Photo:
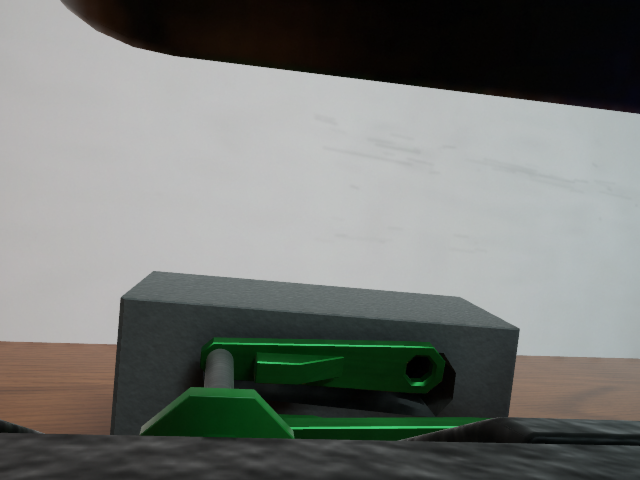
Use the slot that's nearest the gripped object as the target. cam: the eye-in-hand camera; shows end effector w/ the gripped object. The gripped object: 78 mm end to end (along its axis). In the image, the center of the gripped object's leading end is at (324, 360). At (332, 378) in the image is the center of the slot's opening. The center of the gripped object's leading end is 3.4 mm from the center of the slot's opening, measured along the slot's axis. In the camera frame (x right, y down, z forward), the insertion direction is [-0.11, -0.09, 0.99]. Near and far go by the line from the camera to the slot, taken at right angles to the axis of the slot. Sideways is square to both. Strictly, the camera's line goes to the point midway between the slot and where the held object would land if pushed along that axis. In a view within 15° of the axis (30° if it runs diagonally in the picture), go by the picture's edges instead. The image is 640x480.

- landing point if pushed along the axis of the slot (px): (323, 356)
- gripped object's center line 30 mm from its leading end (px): (345, 416)
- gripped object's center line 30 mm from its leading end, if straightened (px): (340, 399)
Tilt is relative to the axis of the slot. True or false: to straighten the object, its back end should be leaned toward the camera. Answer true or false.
true
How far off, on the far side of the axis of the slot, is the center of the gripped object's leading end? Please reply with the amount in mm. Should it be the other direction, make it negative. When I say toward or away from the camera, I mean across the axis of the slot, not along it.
-6.9
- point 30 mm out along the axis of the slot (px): (349, 420)
